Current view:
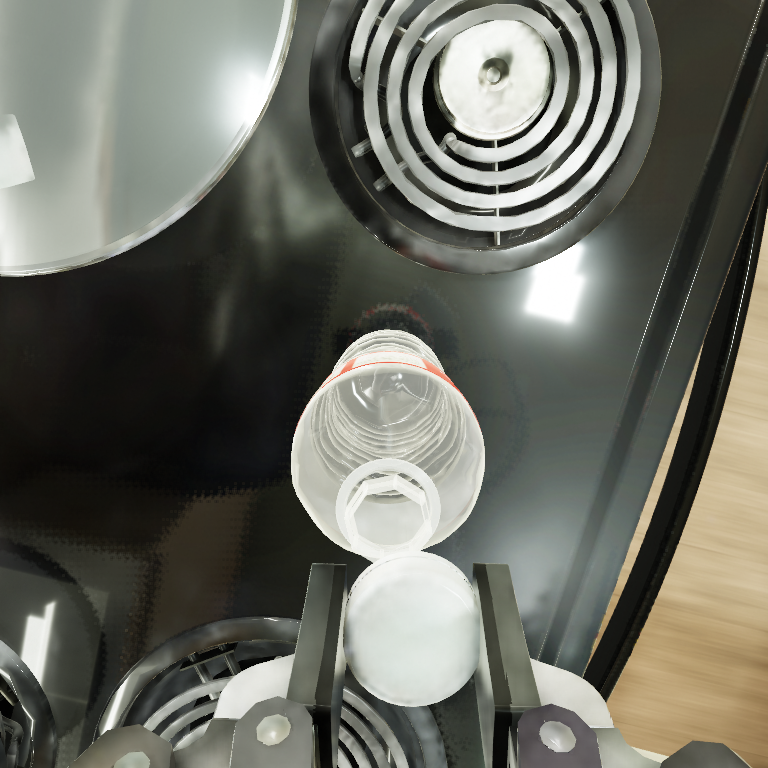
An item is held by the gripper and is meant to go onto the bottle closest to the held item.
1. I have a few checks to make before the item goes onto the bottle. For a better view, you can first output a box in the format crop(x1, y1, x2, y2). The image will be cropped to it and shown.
crop(240, 370, 600, 730)
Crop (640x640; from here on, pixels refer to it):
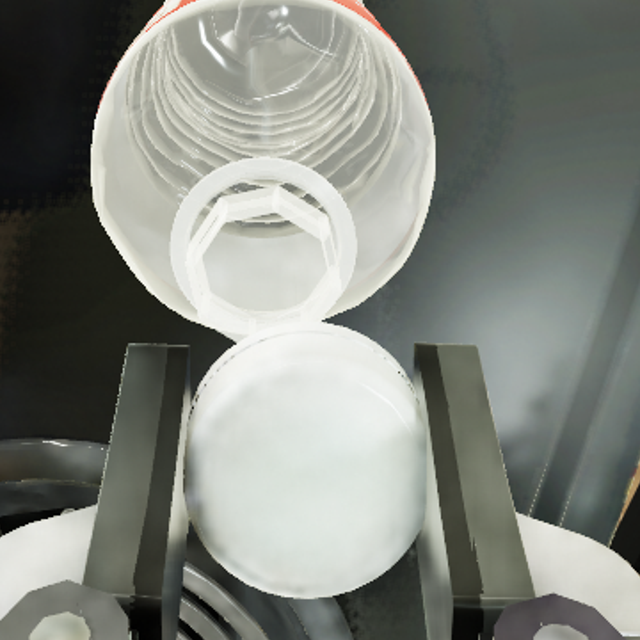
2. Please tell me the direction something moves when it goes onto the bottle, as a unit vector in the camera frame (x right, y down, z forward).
[0.02, -0.19, 0.98]
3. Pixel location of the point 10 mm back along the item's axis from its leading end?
(305, 474)
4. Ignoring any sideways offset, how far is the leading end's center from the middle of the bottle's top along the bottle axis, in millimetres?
31.5 mm
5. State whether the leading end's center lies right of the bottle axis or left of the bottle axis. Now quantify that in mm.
5.3 mm right
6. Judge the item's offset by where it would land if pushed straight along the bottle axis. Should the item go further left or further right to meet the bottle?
left
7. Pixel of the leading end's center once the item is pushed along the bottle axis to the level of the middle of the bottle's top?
(300, 315)
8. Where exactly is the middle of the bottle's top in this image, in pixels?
(264, 277)
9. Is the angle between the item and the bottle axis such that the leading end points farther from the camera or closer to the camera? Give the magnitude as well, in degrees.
8° farther
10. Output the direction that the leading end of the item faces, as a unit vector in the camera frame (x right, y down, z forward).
[0.04, -0.05, 1.00]
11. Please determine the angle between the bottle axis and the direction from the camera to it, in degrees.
24
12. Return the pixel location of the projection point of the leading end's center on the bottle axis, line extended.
(260, 390)
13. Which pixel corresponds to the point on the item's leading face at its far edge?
(304, 552)
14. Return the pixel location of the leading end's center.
(304, 435)
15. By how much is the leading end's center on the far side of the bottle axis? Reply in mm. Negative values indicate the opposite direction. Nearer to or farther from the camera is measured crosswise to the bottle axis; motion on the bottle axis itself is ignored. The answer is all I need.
5.9
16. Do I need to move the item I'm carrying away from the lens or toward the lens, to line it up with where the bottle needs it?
I need to move it toward the lens.
